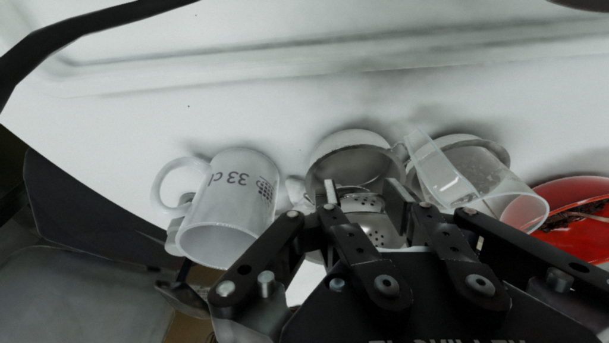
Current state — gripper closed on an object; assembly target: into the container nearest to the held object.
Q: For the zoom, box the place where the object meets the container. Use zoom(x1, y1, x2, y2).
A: zoom(240, 90, 420, 270)
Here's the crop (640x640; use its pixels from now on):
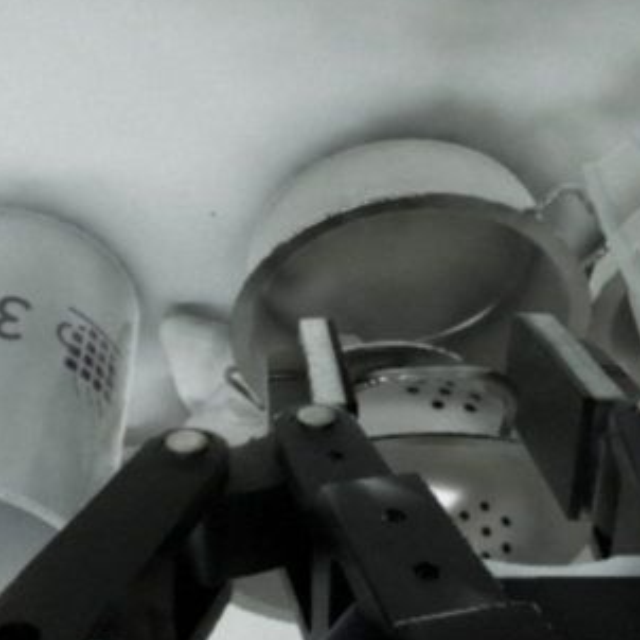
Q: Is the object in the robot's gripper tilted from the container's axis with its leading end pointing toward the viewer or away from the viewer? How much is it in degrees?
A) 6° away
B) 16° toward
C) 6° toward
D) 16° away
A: C
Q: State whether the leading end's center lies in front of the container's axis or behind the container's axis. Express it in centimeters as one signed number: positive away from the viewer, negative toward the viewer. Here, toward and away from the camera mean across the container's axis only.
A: 0.07
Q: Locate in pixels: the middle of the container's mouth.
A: (406, 337)
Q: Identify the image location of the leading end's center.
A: (376, 407)
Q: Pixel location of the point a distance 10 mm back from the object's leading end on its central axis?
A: (381, 439)
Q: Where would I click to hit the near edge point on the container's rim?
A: (389, 212)
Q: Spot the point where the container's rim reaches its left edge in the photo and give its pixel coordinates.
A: (250, 359)
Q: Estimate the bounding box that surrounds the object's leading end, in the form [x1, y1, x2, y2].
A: [271, 341, 484, 461]
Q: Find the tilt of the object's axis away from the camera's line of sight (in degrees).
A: 57
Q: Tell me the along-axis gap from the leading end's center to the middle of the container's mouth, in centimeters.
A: 2.31
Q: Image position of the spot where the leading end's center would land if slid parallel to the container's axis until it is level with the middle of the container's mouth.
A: (368, 344)
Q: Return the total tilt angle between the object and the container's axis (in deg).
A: 6
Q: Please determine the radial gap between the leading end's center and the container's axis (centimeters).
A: 1.10
